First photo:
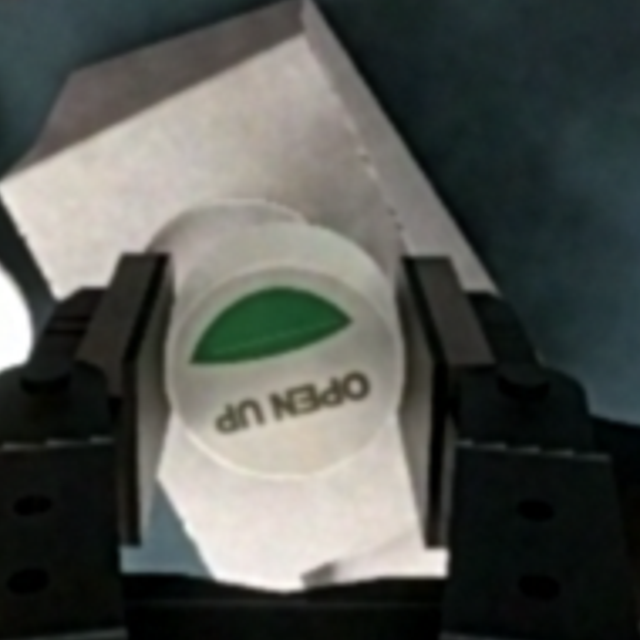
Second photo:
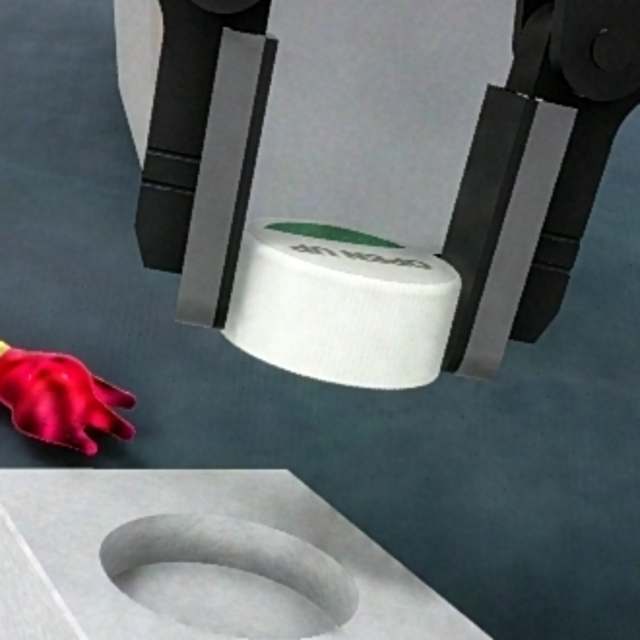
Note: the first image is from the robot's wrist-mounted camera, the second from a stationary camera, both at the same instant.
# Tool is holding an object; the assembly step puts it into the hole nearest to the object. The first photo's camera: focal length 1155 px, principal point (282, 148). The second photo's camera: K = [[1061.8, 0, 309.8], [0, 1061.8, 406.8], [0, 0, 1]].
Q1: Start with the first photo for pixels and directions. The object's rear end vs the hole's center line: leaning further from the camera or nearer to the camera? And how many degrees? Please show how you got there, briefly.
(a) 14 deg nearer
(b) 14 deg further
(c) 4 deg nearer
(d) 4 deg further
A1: If it were straight, the object would be seen about 20° from end-on
It's seen about 24° from end-on
Its rear end leans 24 - 20 = 4° further from the camera, so its leading end points nearer to the camera
=> d
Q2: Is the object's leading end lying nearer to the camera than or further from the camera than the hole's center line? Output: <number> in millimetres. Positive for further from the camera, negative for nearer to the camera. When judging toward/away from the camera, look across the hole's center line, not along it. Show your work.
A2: The first photo: leading end at (284, 329), hole at (239, 304)
The second photo: leading end at (329, 344), hole at (231, 570)
Let g be the gap along the axis, d the offset away from the first photo's camera, and s the offset to the right in the first photo
s ≈ 7.0 mm
In the first photo it looks 2.9 mm out along the axis: 0.32 g + 0.95 d - 0.05 s = 2.9
In the second photo it looks 33.2 mm out along the axis: 0.9 g - 0.43 d + 0.03 s = 33.2
Solving: g = 33.0 mm, d = -7.7 mm
=> -7.7
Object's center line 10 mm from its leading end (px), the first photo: (284, 361)
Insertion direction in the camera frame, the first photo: [-0.01, -0.19, 0.98]
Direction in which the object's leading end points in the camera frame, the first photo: [0.00, -0.26, 0.96]
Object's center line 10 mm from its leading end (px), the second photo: (345, 276)
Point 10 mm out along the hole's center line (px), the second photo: (246, 505)
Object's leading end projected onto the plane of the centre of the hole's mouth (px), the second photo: (279, 555)
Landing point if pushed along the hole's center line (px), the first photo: (282, 261)
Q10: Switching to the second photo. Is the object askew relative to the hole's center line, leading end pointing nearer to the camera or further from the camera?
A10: Further
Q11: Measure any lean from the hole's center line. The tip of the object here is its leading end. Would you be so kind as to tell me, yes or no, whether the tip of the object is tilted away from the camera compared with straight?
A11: Yes
